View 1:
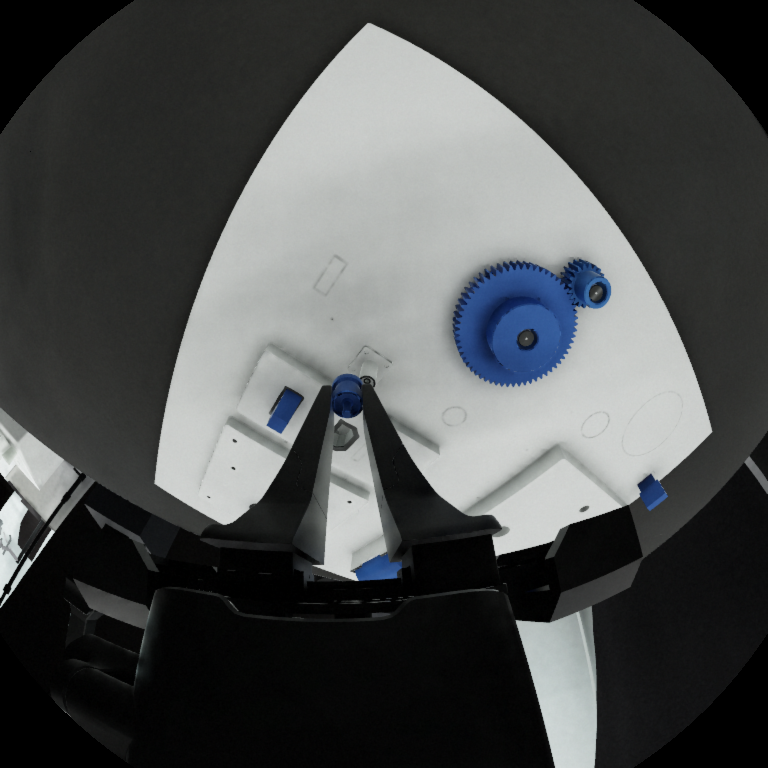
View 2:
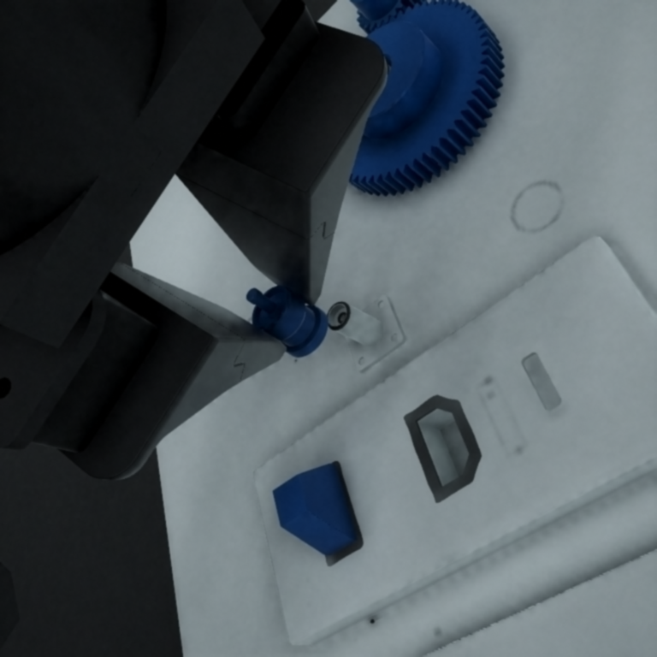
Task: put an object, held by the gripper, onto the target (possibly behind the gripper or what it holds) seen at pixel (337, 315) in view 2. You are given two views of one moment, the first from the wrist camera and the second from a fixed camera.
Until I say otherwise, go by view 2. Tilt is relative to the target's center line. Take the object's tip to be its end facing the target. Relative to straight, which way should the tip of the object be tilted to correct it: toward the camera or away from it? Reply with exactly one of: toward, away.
away
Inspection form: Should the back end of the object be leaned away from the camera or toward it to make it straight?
The back end should be leaned 4° toward the camera.
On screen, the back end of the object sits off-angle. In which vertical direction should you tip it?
Down
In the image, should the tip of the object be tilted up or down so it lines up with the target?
up
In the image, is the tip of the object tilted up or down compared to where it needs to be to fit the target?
down
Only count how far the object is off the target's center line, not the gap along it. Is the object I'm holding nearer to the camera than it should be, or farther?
It's farther than it should be.
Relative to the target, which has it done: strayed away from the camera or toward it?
away
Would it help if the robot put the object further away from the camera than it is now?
No
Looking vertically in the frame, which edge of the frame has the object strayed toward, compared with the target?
The bottom edge
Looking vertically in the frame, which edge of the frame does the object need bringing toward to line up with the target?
The top edge
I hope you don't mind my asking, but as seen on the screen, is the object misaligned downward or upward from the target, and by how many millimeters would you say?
Downward, 8 mm
